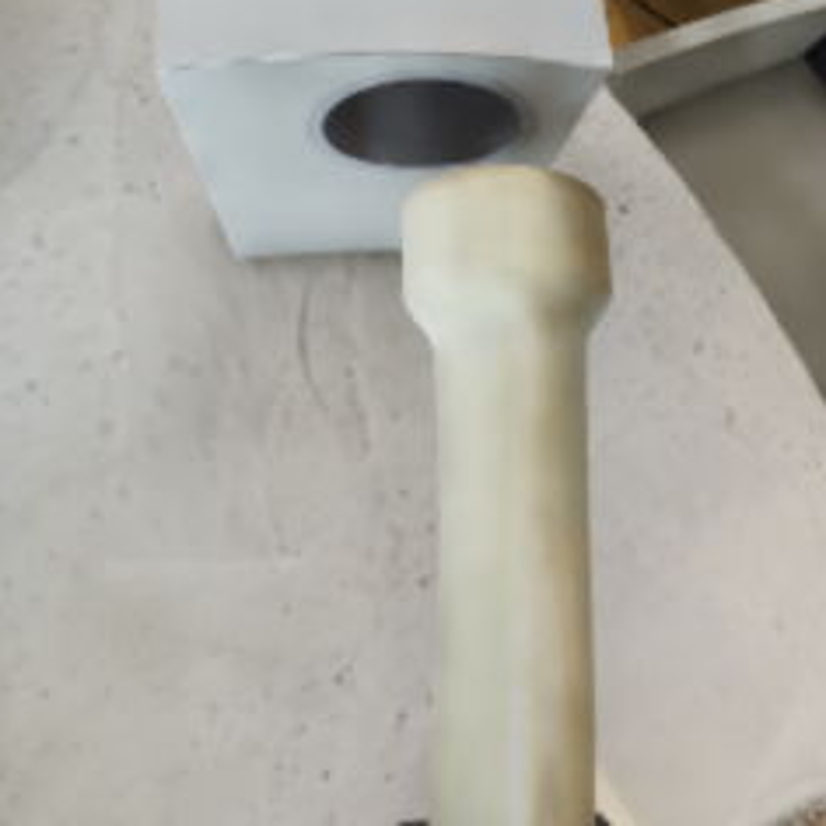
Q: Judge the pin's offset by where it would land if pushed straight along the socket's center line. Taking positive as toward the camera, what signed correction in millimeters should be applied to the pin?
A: -2.7 mm
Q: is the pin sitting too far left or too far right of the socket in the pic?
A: too far right
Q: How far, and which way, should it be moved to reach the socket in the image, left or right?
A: 14.7 mm left
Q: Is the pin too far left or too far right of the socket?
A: right
